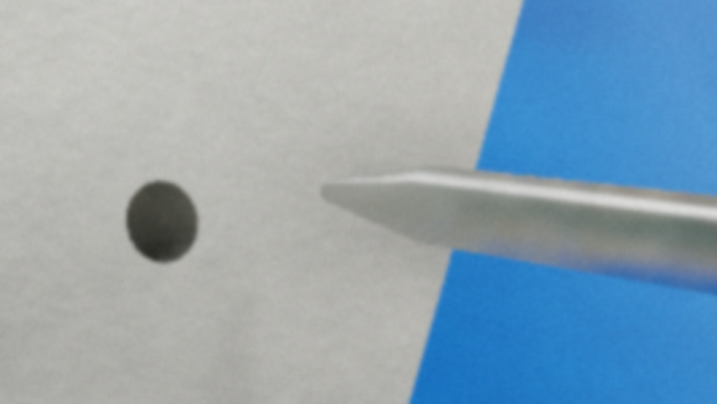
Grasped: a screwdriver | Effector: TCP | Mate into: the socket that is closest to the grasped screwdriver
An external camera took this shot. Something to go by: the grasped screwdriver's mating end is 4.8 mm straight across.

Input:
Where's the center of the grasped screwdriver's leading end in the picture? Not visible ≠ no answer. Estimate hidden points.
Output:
[328, 190]
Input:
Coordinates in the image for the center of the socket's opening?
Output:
[162, 221]
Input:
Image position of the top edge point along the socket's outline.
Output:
[155, 180]
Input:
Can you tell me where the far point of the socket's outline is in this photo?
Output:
[197, 216]
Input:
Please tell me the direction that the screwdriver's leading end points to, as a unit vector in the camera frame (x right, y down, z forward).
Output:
[-0.51, -0.16, 0.85]
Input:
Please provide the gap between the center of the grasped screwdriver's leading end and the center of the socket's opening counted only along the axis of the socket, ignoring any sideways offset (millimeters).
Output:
7 mm
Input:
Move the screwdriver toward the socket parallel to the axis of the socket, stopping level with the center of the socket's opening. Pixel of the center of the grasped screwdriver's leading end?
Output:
[268, 200]
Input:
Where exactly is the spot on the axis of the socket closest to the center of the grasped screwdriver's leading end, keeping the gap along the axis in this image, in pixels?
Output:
[217, 212]
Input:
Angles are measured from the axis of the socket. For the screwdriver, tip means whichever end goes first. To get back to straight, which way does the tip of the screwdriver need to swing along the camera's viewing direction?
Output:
Away from the camera
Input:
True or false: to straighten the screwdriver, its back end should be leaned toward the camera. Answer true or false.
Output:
true
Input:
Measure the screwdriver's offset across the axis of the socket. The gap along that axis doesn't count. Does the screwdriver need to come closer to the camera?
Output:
Yes.
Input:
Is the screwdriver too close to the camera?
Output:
No.
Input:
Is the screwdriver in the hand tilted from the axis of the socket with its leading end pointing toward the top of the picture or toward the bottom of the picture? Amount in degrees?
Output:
Up, 12°
